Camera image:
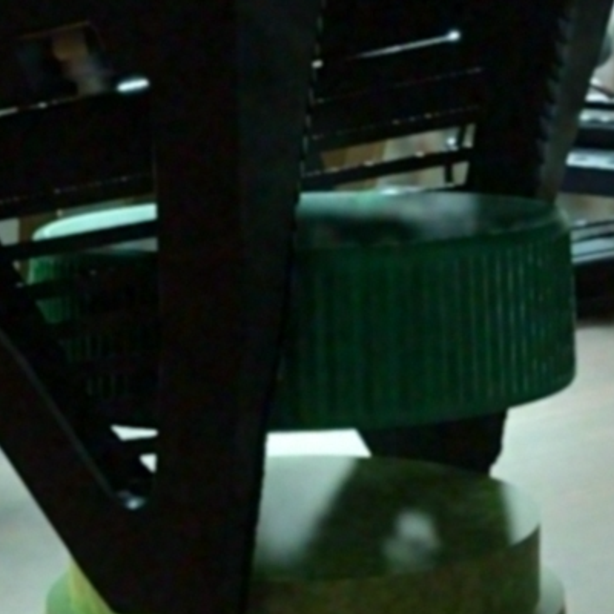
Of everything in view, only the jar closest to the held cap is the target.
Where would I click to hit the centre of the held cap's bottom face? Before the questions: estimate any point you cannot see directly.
[305, 383]
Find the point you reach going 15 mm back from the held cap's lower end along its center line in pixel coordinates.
[300, 262]
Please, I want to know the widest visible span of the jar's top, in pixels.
473
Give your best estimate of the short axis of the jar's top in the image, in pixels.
120
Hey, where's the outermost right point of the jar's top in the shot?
[543, 506]
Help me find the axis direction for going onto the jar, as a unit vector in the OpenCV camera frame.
[0.02, 0.96, 0.26]
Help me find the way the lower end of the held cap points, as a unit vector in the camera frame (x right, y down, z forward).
[0.05, 0.97, 0.22]
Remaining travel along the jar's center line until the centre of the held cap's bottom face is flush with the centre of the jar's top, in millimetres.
16 mm
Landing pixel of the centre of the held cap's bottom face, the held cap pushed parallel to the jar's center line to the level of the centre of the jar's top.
[307, 508]
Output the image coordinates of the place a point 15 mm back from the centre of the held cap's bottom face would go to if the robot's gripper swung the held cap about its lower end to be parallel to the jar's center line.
[303, 262]
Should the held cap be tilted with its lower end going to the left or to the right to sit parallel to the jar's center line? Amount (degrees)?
1 deg left
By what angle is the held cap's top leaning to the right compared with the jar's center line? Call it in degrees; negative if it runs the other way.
-1
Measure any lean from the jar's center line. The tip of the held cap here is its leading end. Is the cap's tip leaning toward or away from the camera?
It's leaning toward the camera.
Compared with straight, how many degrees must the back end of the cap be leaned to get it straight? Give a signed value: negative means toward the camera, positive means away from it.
-2°
